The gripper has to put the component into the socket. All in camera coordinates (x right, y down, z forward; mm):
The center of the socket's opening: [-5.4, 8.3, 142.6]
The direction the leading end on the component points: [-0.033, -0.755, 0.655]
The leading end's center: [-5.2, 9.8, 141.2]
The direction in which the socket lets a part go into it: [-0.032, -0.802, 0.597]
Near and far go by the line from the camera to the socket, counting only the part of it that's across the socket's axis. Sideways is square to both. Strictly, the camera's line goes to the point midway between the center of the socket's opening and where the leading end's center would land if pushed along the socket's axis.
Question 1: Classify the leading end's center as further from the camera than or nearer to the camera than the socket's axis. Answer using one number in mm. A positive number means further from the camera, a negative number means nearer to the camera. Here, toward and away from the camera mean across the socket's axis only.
-0.1
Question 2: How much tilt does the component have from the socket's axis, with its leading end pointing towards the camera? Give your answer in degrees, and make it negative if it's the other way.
-4.2
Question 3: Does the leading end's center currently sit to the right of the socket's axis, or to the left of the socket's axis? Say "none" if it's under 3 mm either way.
none
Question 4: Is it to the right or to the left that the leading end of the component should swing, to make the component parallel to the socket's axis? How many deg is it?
0.1 deg left
